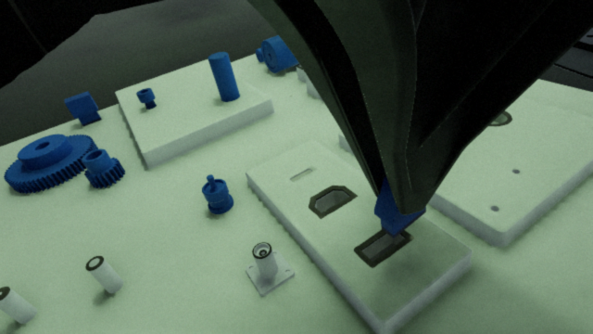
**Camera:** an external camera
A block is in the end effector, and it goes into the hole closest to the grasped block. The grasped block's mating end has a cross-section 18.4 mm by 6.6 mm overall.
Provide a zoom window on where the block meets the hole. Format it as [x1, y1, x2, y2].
[340, 170, 470, 300]
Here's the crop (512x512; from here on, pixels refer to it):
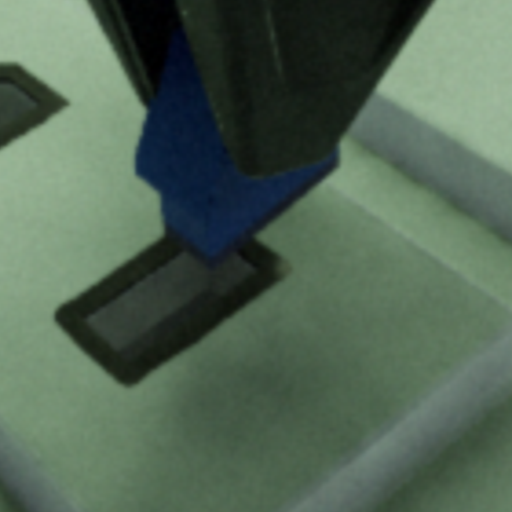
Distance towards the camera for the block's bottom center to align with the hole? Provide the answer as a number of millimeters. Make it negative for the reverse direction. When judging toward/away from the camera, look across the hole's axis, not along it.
3.0
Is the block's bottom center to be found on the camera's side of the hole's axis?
No
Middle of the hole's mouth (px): (171, 292)
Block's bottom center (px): (251, 199)
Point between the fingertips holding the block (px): (234, 136)
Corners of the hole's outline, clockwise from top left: (80, 317), (210, 227), (261, 267), (128, 362)
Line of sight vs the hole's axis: 38 deg
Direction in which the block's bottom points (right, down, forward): [0.24, 0.72, 0.65]
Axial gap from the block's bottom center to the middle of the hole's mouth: 12.6 mm
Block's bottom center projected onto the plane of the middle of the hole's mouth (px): (246, 277)
